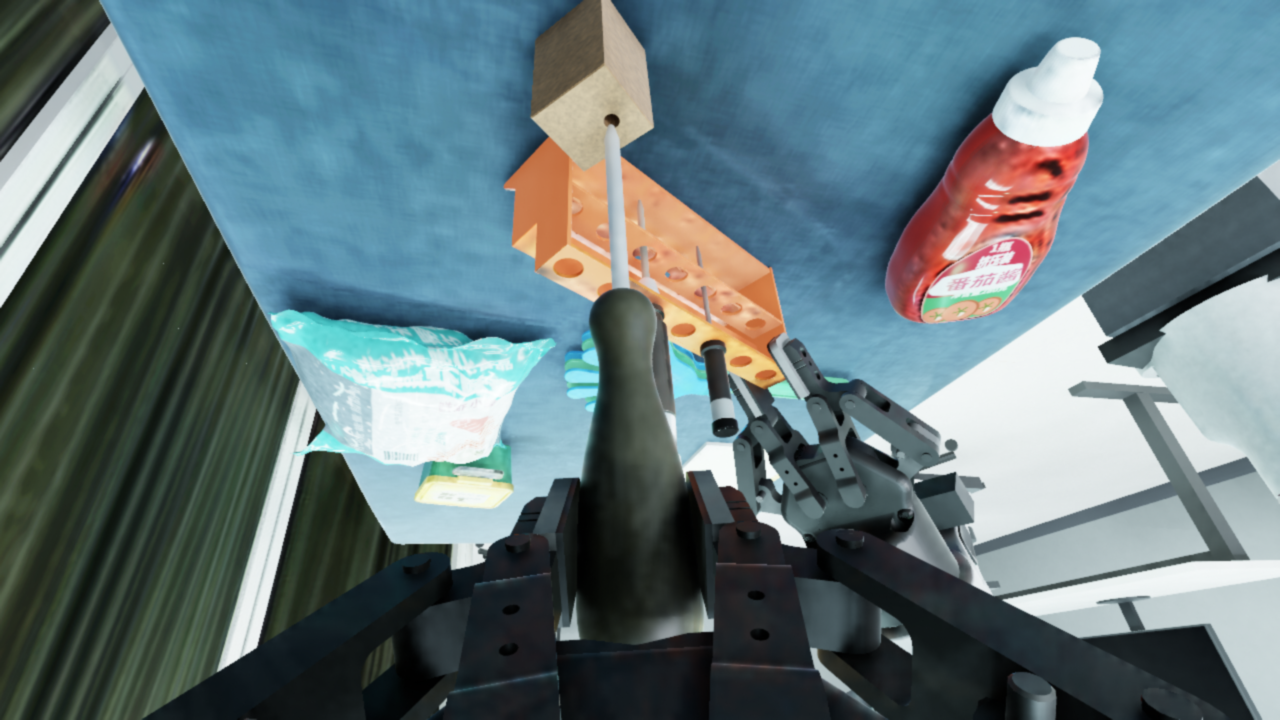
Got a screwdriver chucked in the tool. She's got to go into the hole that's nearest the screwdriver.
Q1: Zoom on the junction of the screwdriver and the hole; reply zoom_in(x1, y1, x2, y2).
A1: zoom_in(570, 90, 670, 190)
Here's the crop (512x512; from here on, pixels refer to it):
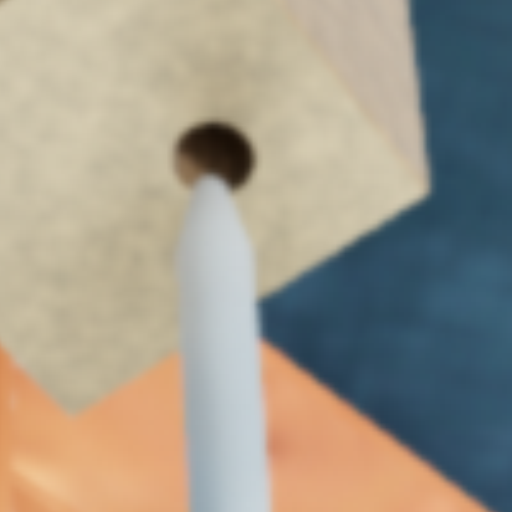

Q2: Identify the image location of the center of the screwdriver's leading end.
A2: [210, 190]

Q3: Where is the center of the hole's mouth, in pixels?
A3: [213, 159]

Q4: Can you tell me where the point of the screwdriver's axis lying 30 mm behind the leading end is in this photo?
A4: [228, 488]

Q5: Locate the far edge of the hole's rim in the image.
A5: [215, 196]

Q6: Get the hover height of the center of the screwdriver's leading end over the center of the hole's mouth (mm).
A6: 4.0 mm

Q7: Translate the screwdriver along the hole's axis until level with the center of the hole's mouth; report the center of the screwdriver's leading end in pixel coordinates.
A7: [208, 156]

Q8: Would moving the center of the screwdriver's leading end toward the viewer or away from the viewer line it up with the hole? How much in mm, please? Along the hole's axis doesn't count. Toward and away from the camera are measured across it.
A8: away, 0.3 mm

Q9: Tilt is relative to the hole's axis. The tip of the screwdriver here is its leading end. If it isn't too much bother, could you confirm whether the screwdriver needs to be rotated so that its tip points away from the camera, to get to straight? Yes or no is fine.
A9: Yes

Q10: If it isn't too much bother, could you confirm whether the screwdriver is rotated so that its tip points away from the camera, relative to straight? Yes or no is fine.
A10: No

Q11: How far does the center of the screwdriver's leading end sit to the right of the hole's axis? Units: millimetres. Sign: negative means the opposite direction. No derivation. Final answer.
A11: -0.4

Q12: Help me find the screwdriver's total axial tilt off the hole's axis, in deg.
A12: 5°
